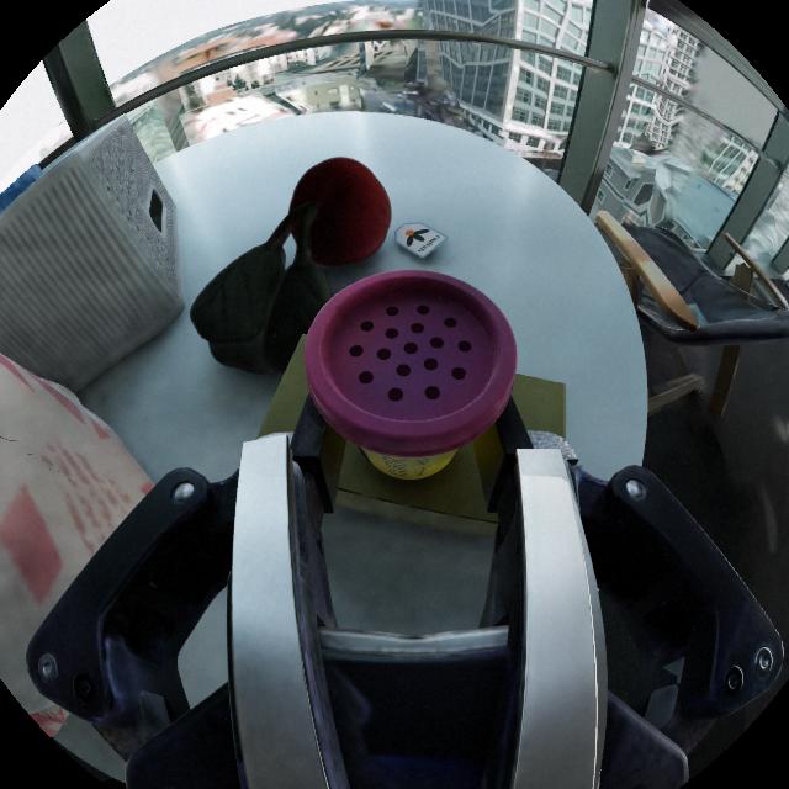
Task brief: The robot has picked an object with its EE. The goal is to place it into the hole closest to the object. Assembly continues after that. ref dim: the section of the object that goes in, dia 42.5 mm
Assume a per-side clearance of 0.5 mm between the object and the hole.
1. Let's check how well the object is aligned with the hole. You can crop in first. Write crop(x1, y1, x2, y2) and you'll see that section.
crop(260, 260, 560, 560)
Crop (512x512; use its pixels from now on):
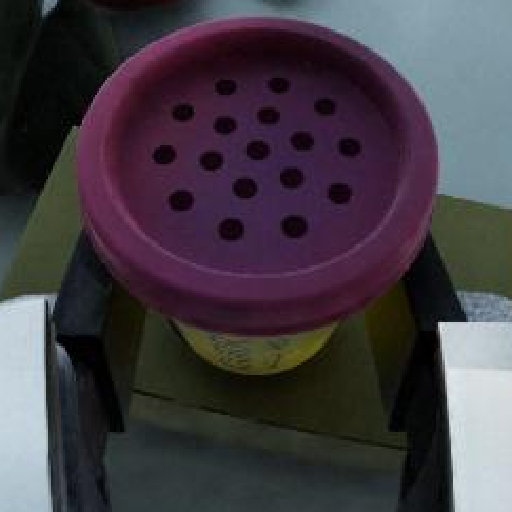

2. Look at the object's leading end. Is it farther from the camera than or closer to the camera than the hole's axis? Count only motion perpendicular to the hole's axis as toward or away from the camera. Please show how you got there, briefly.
Bottom at (256, 293), hole at (255, 273)
Gap along the axis ≈ 0.5 mm
Pushed straight in, it lands at (256, 294)
Its miss has a component of 20.5 px closer to the camera
Scale that way ≈ 4.2 px/mm
Offset = 20.5 / 4.2 = 4.9 mm
So: Closer

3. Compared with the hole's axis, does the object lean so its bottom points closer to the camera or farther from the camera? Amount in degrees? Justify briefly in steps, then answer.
If it were straight, the object would be seen about 22° from end-on
It's seen about 23° from end-on
Its tail end leans 23 - 22 = 1° farther from the camera, so its bottom points closer to the camera
So: Closer, 1°

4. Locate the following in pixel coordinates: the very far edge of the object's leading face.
(257, 219)

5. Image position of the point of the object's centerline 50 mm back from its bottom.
(257, 154)

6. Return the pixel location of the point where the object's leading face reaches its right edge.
(341, 294)

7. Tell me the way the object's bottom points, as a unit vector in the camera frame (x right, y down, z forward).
[0.04, 0.49, 0.87]

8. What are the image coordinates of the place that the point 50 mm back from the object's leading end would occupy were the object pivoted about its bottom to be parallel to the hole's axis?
(258, 157)
